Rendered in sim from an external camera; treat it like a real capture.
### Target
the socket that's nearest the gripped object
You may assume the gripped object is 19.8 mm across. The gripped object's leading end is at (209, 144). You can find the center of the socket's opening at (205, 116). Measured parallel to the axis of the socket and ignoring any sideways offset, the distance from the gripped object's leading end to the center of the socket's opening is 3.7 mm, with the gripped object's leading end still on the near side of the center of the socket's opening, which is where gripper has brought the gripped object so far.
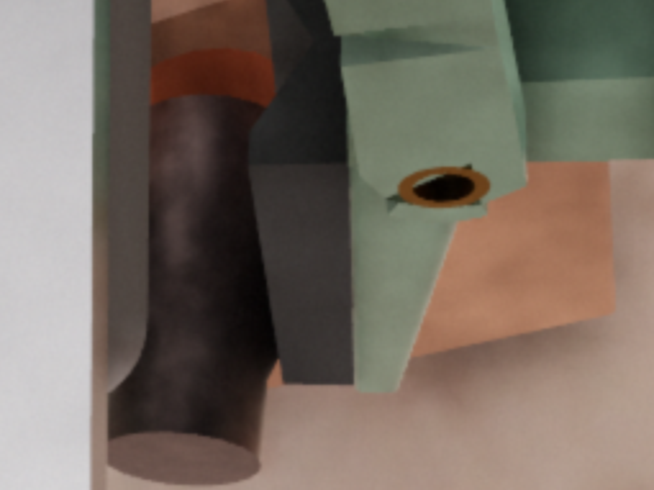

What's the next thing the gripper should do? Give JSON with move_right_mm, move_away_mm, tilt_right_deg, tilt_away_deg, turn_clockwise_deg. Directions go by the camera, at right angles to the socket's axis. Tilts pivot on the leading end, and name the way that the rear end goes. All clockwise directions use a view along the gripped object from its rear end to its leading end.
{"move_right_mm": 0.0, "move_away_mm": -0.6, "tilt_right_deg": 10, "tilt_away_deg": -8, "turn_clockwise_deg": 0}
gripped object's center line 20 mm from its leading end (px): (193, 304)
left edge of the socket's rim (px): (113, 131)
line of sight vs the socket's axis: 49°
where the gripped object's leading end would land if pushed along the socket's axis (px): (206, 119)
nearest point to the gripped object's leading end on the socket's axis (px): (208, 141)
